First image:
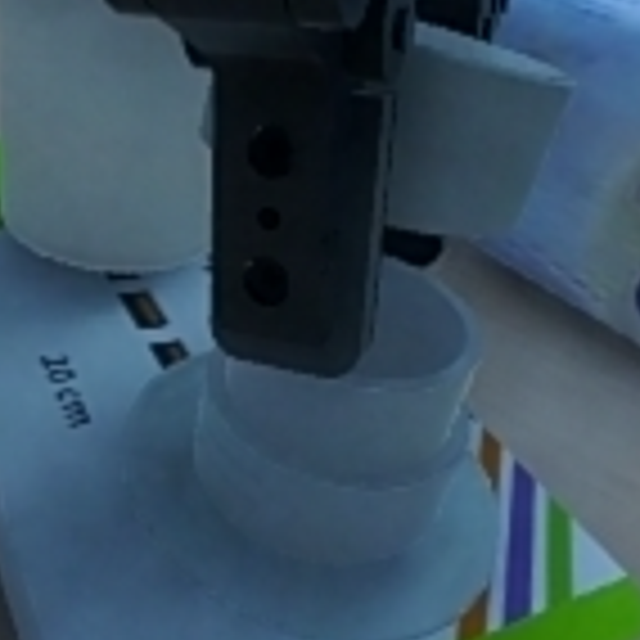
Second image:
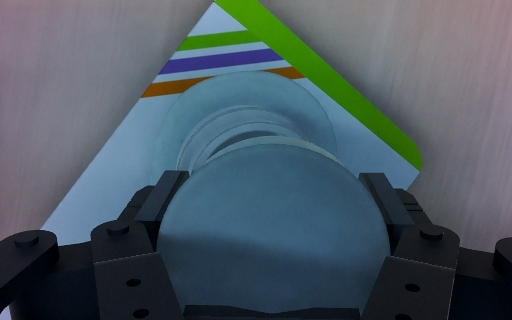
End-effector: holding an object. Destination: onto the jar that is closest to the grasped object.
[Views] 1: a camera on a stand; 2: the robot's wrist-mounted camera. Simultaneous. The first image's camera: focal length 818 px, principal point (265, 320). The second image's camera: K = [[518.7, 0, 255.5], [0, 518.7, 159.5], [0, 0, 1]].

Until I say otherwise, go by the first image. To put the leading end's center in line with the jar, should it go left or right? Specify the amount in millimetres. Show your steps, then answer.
Leading end at (359, 170), jar at (362, 309)
Gap along the axis ≈ 24.7 mm
Pushed straight on, it lands at (327, 295)
Its miss has a component of 37.1 px left
Scale that way ≈ 5.61 px/mm
Offset = 37.1 / 5.61 = 6.6 mm
Answer: right, 6.6 mm

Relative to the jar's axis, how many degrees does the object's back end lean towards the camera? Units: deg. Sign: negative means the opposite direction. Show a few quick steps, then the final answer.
If it were straight, the object would be seen about 67° from end-on
It's seen about 77° from end-on
Its back end leans 77 - 67 = 10° farther from the camera, so its leading end points closer to the camera
Answer: -10

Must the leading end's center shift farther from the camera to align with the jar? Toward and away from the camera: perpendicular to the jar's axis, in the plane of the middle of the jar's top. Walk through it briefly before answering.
The first image: leading end at (359, 170), jar at (362, 309)
The second image: leading end at (272, 234), jar at (258, 191)
Let g be the gap along the axis, d the offset away from the first image's camera, and s the offset to the right in the first image
s ≈ -6.6 mm
In the first image it looks 21.5 mm out along the axis: 0.85 g + 0.53 d + 0.01 s = 21.5
In the second image it looks -4.1 mm across the axis (right is positive): -0.9 d + 0.43 s = -4.1
Solving: g = 24.5 mm, d = 1.4 mm
Answer: no

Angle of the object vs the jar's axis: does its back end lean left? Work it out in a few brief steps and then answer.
Leading end at (359, 170)
10 mm back along its center line: (378, 110)
If it were straight, that would be at (374, 112)
The difference has a component of 3.5 px right
At about 6.39 px/mm, that's 3.5 / 6.39 = 0.5 mm
Its back end leans asin(0.5 / 10) = 3° that way, so its leading end points left
Answer: no

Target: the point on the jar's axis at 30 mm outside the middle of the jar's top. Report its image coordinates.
(406, 153)

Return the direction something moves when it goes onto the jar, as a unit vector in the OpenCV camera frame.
[-0.17, 0.81, 0.57]

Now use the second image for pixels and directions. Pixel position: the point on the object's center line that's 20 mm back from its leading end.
(272, 257)

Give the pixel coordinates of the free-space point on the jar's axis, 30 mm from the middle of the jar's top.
(276, 214)

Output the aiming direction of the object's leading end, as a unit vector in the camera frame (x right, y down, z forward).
[0.04, -0.12, 0.99]

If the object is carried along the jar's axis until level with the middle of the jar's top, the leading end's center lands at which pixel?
(258, 212)

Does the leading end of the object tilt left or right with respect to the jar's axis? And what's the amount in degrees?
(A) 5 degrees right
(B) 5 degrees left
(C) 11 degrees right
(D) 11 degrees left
C

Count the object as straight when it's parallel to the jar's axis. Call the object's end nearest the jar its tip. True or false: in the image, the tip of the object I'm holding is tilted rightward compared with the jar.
True
